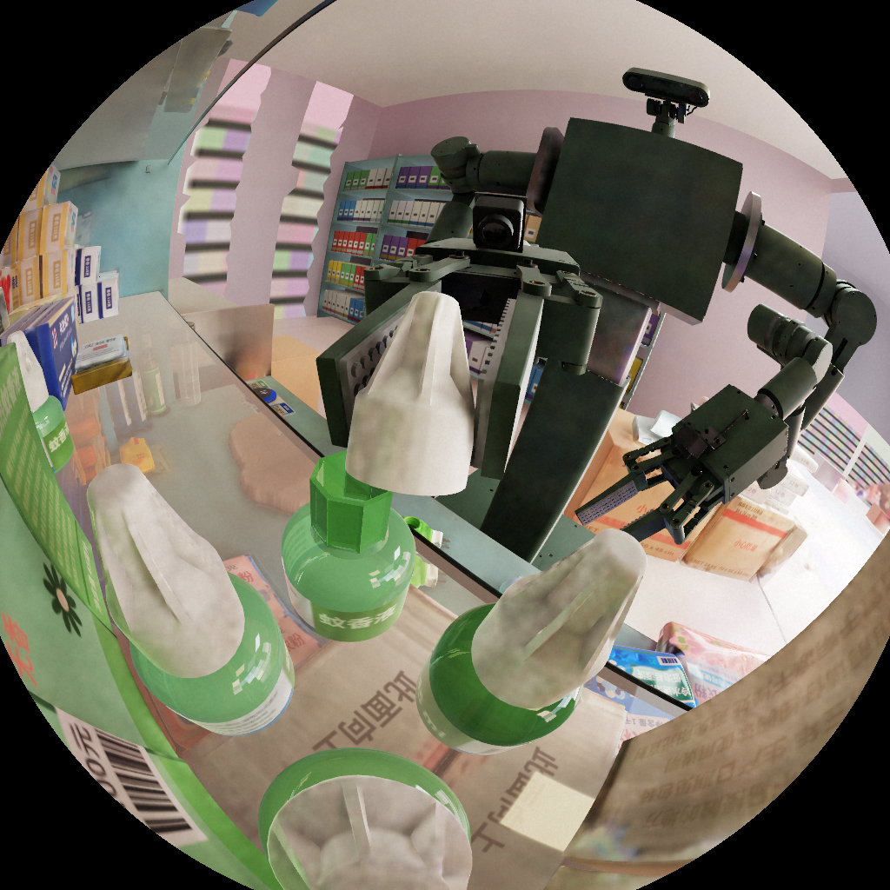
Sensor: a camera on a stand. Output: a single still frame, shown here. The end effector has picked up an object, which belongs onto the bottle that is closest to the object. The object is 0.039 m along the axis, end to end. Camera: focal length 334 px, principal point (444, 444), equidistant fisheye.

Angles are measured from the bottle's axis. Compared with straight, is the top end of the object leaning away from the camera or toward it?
Away
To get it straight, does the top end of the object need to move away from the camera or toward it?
Toward
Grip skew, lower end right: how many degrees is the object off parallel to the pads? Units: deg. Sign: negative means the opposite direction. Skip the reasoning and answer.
-1
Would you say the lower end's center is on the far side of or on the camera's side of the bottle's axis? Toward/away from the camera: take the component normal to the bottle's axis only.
camera's side
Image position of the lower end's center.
(405, 474)
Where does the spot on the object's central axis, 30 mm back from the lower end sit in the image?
(428, 337)
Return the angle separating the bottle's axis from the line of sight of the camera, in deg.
51 degrees
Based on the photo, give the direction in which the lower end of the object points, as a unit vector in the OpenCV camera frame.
[-0.18, 0.97, 0.18]
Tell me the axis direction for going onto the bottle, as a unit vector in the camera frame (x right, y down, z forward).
[-0.23, 0.83, 0.51]
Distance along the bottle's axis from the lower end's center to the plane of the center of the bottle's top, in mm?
7 mm
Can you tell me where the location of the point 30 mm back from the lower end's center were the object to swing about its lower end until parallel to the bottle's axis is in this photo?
(435, 342)
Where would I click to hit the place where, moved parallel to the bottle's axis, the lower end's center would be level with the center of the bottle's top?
(401, 496)
